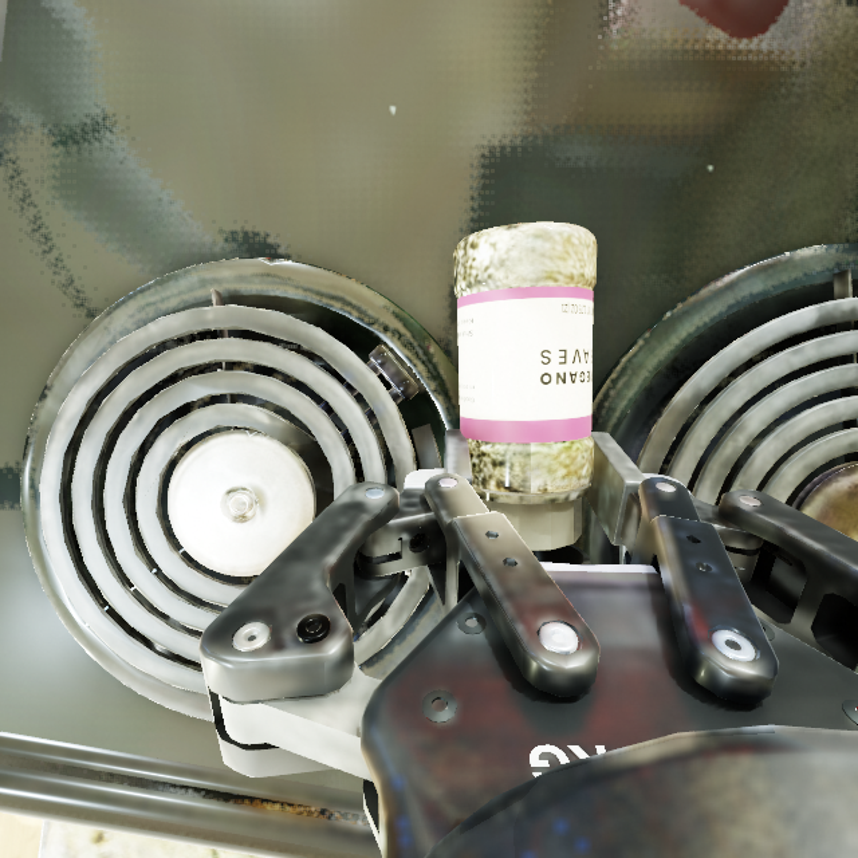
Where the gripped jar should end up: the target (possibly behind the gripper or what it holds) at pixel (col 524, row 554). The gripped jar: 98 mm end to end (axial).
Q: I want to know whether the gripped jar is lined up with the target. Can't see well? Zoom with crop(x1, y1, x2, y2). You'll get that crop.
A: crop(320, 200, 820, 700)
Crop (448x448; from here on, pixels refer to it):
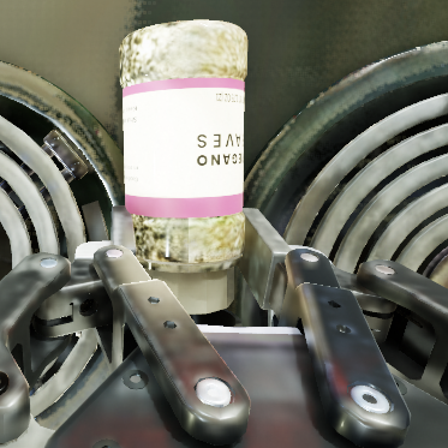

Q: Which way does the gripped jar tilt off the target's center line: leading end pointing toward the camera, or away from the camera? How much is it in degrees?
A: Away, 3°

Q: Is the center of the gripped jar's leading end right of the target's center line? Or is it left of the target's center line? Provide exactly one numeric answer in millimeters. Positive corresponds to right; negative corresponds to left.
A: 0.2

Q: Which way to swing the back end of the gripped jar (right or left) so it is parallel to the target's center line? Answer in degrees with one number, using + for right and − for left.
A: -1

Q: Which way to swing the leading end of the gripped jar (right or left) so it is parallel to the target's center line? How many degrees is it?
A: Right, 1°
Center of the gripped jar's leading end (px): (183, 296)
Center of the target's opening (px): (183, 318)
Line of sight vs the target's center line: 71°
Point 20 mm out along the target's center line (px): (181, 268)
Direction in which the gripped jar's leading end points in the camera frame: [0.03, 0.99, 0.13]
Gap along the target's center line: 8.7 mm
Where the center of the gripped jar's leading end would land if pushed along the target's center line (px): (183, 318)
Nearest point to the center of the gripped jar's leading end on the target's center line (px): (182, 296)
